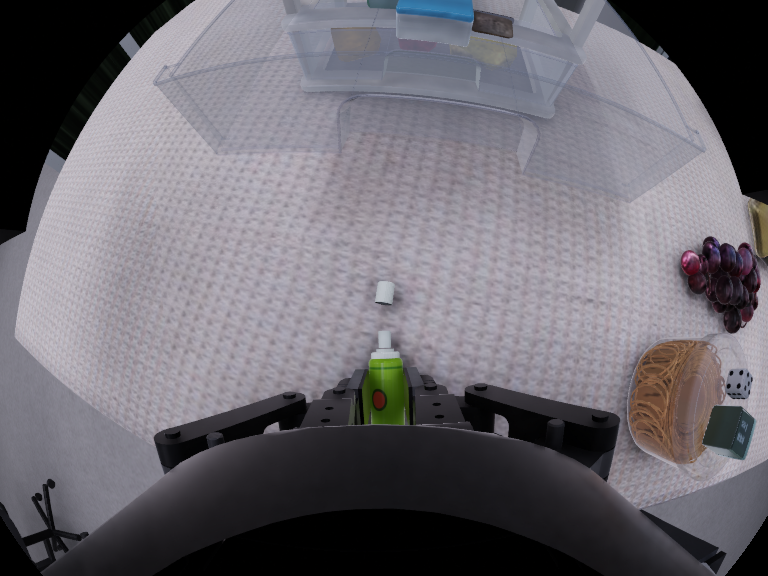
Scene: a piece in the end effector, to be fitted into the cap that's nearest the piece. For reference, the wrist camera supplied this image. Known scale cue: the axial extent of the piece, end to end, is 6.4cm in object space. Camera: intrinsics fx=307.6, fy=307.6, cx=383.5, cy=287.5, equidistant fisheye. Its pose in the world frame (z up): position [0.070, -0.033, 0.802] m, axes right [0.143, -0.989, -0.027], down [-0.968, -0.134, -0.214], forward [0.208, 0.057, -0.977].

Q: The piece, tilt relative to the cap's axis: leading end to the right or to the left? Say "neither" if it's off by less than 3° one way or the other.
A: left
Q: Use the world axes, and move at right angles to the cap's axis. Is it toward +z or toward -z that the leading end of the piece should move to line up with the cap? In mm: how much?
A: Hard to tell from this view: somewhere between 10 mm -z and 4 mm +z. A closer look or another angle would help.
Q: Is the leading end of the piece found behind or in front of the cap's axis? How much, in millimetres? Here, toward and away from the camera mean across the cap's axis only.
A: Unclear from this view: probably between 12 mm in front and 2 mm behind. A closer look or another angle would help.
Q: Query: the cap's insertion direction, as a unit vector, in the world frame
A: [1.00, 0.00, 0.00]
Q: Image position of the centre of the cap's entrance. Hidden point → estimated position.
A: [383, 303]
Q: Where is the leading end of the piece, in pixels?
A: [384, 331]
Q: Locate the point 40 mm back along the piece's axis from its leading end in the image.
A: [387, 406]
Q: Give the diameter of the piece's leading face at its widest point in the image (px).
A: 12 px
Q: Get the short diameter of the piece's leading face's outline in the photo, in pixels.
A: 1 px
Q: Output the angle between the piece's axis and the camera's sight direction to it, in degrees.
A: 87°
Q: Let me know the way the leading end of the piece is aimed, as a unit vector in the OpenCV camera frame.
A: [-0.04, -0.98, 0.19]
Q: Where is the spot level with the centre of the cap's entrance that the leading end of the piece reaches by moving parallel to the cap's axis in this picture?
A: [388, 304]
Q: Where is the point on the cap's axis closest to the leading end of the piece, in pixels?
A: [379, 330]
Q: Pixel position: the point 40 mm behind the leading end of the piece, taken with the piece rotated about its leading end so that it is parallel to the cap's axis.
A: [373, 406]
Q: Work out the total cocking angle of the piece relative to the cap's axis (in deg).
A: 11°
